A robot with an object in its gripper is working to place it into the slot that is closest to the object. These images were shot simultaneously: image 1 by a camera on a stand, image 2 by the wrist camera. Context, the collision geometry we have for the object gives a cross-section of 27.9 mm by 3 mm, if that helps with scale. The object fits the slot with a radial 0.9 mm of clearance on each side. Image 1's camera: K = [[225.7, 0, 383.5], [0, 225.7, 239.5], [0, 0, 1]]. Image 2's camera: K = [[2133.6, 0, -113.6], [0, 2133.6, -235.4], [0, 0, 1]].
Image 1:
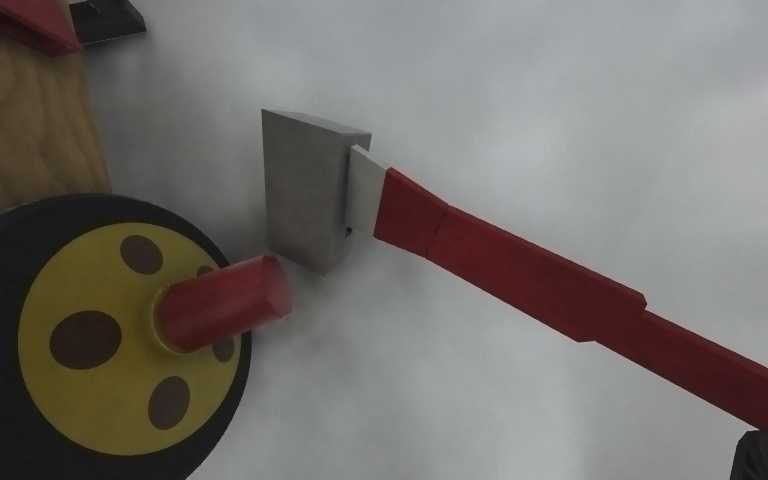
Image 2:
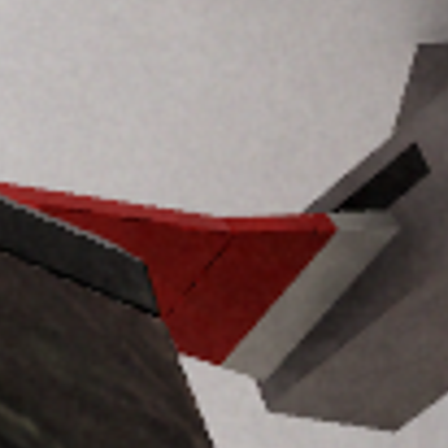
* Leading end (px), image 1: (349, 189)
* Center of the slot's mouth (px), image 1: (354, 200)
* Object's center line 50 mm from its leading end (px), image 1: (507, 270)
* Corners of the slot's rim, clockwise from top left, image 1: (357, 158), (364, 157), (351, 233), (345, 238)
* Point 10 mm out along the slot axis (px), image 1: (379, 210)
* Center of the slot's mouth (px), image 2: (341, 224)
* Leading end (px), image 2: (325, 297)
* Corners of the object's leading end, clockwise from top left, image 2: (387, 209), (402, 227), (264, 383), (250, 364)
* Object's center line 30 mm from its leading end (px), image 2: (181, 279)
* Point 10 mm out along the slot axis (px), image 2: (289, 211)
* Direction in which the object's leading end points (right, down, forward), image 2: [0.69, 0.24, 0.68]
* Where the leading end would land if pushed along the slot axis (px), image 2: (330, 298)
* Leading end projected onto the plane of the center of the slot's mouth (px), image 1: (346, 188)
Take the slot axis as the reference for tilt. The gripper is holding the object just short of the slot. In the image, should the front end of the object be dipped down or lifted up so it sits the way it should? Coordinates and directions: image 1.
down
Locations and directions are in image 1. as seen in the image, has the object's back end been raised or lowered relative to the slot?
it's been lowered.
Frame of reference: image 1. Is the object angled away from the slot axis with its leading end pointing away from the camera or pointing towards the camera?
Away
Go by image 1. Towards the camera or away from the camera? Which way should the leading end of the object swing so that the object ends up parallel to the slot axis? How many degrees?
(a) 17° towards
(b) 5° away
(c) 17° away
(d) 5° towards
d
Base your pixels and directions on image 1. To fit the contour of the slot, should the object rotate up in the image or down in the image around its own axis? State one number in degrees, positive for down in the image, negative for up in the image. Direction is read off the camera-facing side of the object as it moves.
-11
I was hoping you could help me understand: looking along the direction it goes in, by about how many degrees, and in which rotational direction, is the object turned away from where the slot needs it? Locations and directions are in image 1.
11° counterclockwise
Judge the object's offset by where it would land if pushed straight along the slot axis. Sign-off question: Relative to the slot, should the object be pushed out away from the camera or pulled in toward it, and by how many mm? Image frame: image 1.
Out away from the camera, 8.8 mm
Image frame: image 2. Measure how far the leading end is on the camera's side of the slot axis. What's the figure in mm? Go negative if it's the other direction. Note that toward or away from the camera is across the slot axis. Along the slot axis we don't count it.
+0.4
